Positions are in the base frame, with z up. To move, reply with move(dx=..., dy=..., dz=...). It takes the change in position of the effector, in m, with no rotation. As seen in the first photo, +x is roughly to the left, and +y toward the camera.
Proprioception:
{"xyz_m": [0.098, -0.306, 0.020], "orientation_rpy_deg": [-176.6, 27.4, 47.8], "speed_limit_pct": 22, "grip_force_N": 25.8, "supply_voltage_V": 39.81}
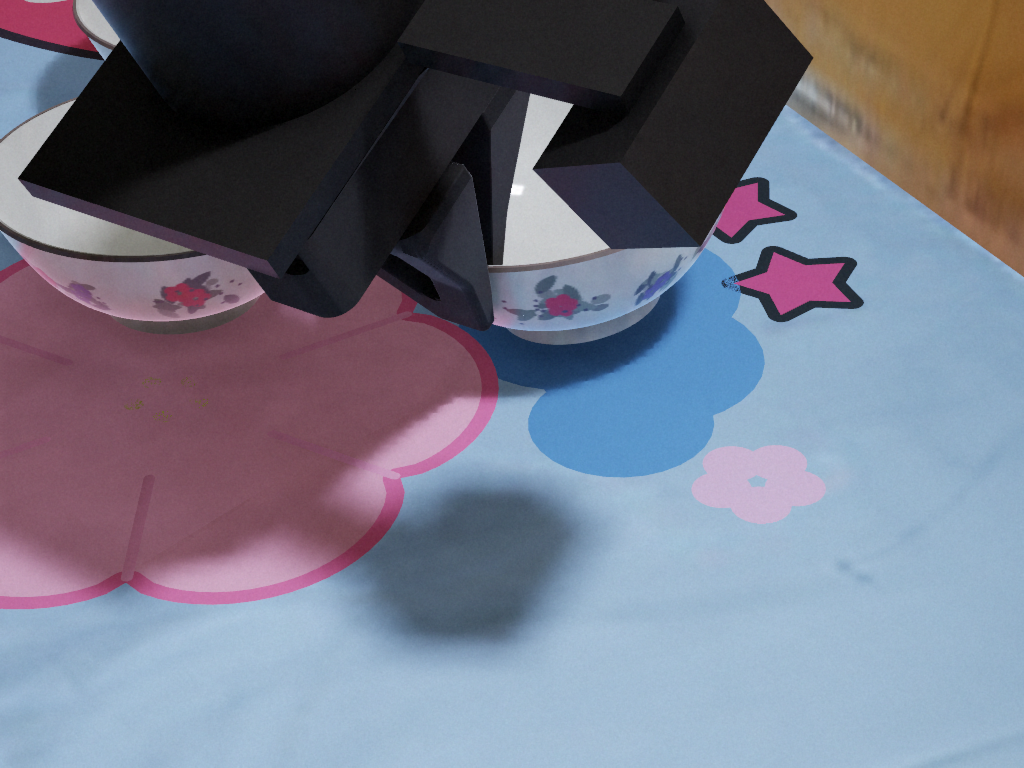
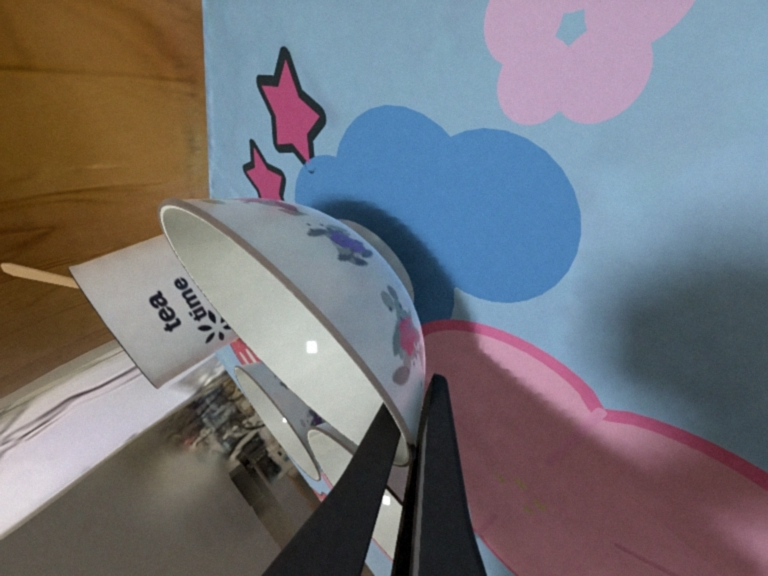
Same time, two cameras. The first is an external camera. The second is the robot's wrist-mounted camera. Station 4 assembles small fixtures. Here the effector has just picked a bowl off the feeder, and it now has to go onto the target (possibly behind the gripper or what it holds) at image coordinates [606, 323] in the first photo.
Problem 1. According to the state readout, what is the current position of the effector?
[0.098, -0.306, 0.020]

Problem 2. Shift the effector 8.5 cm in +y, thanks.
move(dx=0.000, dy=0.085, dz=0.000)

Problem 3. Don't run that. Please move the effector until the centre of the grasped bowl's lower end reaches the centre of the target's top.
move(dx=-0.006, dy=0.003, dz=-0.006)

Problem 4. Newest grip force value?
25.8 N
